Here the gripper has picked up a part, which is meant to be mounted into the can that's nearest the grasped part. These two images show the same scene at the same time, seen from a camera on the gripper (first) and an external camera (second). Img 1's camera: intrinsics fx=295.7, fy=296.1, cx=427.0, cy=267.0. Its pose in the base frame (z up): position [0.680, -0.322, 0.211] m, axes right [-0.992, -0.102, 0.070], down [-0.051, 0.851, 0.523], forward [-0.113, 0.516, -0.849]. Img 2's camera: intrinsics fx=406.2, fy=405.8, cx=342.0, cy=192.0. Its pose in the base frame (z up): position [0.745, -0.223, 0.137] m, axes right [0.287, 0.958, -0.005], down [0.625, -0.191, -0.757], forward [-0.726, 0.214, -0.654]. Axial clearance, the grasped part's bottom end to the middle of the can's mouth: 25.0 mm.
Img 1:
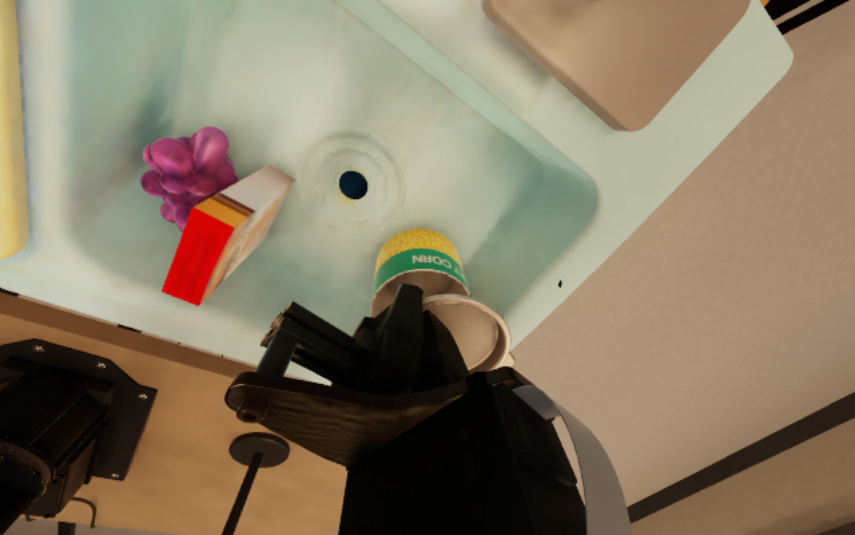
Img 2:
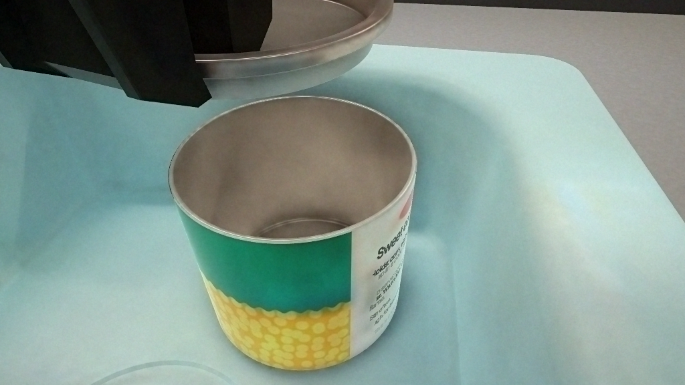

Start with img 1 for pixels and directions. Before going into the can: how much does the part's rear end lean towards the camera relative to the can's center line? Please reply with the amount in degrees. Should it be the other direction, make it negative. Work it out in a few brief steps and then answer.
If it were straight, the part would be seen about 45° from end-on
It's seen about 45° from end-on
Its rear end leans 45 - 45 = 0°
Final answer: 0
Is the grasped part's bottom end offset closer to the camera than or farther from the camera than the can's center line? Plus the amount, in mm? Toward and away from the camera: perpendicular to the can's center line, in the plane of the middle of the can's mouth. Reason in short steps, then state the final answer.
Img 1: leading end at (444, 337), can at (422, 313)
Img 2: leading end at (250, 40), can at (294, 152)
Let g be the gap along the axis, d the offset away from img 1's camera, and s the offset to the right in img 1
s ≈ 10.6 mm
In img 1 it looks 12.9 mm out along the axis: 0.65 g + 0.76 d - 0.04 s = 12.9
In img 2 it looks -7.2 mm across the axis (right is positive): 0.94 d - 0.34 s = -7.2
Solving: g = 25.0 mm, d = -3.8 mm
Final answer: closer, 3.8 mm
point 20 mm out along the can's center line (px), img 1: (424, 338)
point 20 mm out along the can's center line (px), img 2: (287, 76)
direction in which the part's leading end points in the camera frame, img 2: [0.01, 0.75, 0.66]
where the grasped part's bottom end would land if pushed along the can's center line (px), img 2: (265, 135)
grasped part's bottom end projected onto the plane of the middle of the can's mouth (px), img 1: (439, 305)
